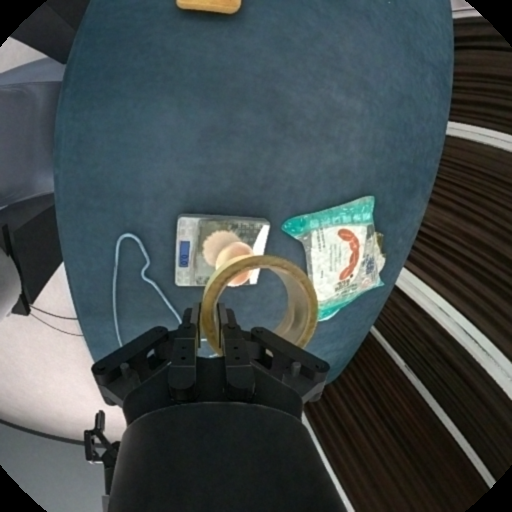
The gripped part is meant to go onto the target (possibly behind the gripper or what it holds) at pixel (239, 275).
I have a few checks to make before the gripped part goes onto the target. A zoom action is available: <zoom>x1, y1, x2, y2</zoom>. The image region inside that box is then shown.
<zoom>190, 240, 330, 380</zoom>
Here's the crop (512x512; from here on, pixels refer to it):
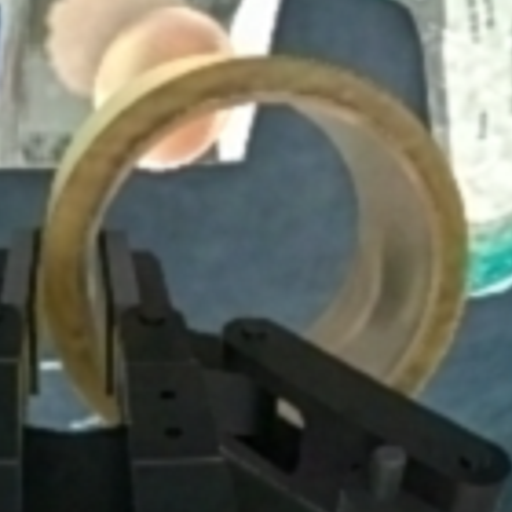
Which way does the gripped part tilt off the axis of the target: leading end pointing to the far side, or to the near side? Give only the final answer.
Far side
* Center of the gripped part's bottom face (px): (225, 231)
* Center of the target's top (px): (180, 128)
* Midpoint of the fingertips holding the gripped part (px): (69, 279)
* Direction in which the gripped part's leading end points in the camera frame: [-0.21, -0.02, 0.98]
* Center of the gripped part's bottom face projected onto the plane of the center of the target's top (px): (183, 136)
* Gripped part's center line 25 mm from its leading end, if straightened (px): (252, 289)
